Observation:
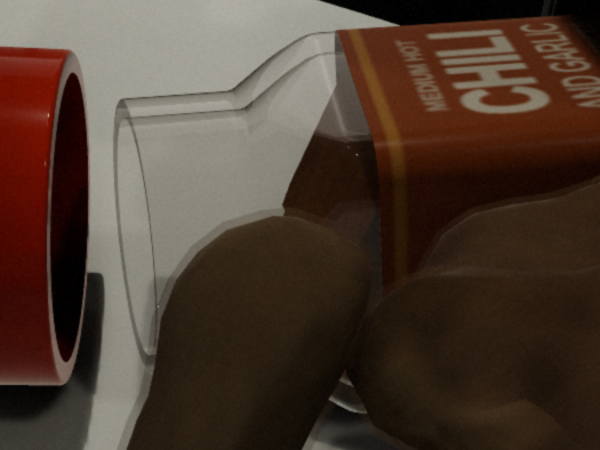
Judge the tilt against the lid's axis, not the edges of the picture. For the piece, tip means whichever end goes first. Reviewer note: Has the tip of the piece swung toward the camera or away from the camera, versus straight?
The tip has swung 3.2° away from the camera.
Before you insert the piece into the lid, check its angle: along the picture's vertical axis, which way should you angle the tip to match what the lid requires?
Up
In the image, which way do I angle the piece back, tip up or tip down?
Tip up
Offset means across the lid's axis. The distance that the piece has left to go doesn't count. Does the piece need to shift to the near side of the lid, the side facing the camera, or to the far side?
near
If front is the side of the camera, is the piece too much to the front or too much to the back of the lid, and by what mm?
Too much to the back, 3.3 mm.
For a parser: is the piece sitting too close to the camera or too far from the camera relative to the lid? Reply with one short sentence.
It is too far from the camera.
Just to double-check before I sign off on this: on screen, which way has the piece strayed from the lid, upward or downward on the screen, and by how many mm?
Downward, 2.5 mm
